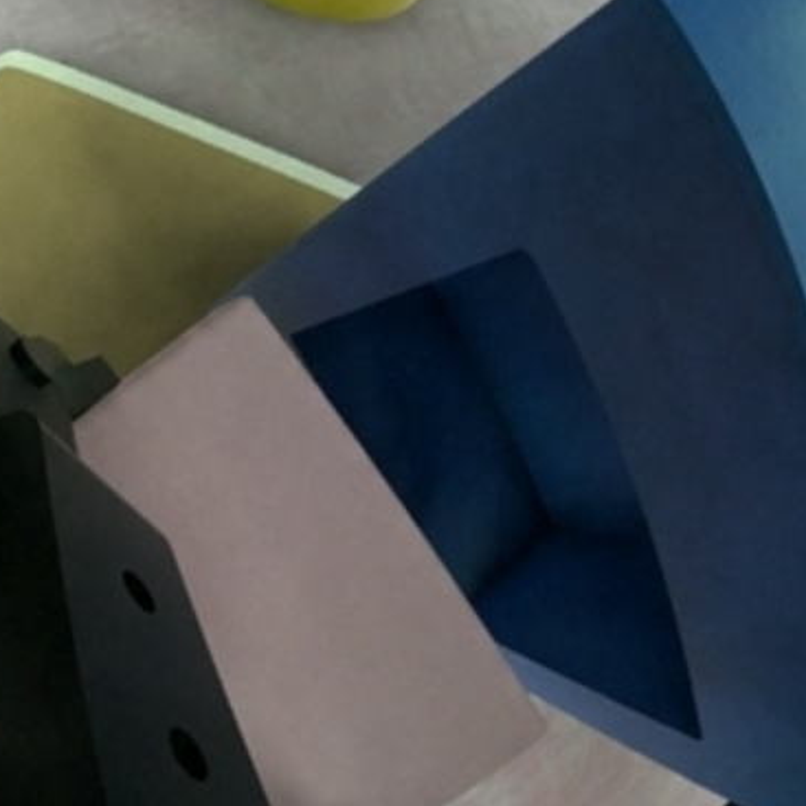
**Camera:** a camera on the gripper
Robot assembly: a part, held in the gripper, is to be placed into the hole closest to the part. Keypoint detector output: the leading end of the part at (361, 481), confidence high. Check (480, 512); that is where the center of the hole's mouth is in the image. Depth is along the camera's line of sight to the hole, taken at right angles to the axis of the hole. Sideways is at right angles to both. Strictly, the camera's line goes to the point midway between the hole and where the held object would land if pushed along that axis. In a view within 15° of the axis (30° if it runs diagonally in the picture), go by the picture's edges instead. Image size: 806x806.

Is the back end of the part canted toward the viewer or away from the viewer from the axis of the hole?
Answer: Away
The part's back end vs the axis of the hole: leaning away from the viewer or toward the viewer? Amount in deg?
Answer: 14 deg away
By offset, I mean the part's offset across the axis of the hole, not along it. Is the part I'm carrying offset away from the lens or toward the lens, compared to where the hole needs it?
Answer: It's offset away from the lens.
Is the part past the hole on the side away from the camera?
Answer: Yes
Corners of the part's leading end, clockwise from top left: (217, 306), (247, 290), (554, 734), (405, 560)
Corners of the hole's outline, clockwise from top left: (287, 333), (526, 245), (703, 743), (450, 619)
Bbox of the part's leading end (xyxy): [217, 290, 554, 734]
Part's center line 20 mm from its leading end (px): (257, 558)
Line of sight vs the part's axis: 87 deg
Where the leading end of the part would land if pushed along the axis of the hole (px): (413, 441)
